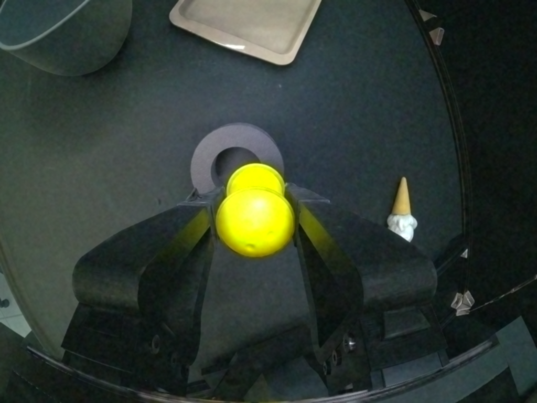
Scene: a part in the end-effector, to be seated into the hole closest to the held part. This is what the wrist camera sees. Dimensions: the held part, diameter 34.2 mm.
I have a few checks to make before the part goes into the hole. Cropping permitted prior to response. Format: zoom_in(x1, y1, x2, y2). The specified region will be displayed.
zoom_in(180, 90, 340, 250)
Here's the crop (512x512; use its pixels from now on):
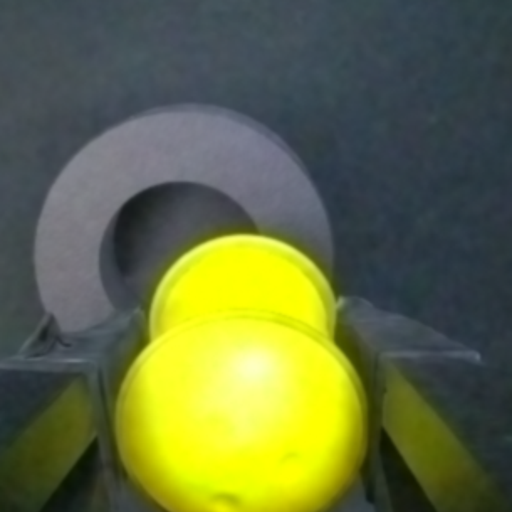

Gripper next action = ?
Shift the part 14 mm to the left and 1 mm toward the viewer. Then guide it straight in.
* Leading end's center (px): [244, 327]
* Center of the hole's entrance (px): [181, 264]
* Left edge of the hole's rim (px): [99, 252]
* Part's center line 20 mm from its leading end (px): [243, 370]
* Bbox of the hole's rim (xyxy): [98, 181, 265, 343]
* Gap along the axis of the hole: 30 mm
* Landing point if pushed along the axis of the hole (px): [244, 280]
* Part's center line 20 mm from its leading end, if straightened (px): [243, 371]
